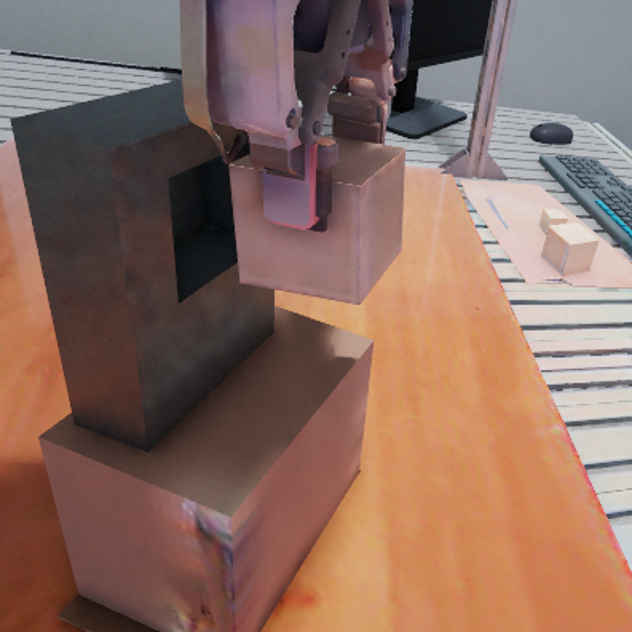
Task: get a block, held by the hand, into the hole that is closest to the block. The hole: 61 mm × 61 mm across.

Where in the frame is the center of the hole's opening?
[223, 216]
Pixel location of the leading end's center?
[269, 203]
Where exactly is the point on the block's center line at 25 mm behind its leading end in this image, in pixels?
[317, 211]
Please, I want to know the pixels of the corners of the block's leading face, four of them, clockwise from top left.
[227, 163], [296, 130], [301, 232], [239, 283]
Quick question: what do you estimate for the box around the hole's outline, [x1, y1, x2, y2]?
[168, 137, 263, 303]
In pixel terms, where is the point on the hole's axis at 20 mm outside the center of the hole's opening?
[262, 228]
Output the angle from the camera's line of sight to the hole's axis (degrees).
57°
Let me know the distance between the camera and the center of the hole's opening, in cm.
29.1 cm
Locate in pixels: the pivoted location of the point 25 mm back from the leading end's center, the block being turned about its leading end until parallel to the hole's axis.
[316, 217]
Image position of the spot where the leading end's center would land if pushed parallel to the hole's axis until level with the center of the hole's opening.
[250, 197]
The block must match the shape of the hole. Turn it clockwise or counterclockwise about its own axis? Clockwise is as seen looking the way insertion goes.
counterclockwise
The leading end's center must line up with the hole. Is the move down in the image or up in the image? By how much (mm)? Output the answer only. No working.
down, 12.3 mm
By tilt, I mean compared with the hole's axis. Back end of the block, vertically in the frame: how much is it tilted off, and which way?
7°, up
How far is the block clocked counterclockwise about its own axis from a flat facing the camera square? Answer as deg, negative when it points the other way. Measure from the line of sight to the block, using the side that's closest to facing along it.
26
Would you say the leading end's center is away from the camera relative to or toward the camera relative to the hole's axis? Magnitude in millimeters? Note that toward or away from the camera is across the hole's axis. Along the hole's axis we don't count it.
away, 15.1 mm
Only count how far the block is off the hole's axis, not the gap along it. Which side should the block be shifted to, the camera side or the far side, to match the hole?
The camera side, 15.1 mm.
